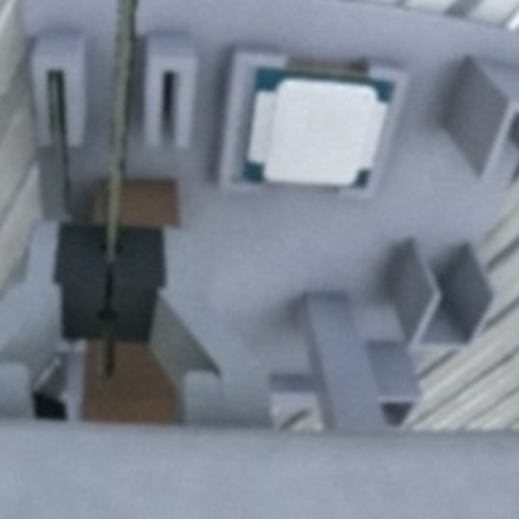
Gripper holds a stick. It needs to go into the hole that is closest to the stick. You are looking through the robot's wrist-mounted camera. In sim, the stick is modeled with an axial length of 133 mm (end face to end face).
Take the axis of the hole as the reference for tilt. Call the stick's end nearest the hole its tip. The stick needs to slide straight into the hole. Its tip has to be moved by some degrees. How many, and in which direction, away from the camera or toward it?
9 degrees, toward the camera.
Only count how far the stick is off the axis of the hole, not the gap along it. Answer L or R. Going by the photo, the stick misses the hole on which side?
L
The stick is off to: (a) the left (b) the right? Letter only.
a
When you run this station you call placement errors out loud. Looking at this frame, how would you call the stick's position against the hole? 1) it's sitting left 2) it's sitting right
1
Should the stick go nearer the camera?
No
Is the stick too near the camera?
Yes
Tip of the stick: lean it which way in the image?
Right
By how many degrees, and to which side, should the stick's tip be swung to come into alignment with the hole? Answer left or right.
2 degrees, right
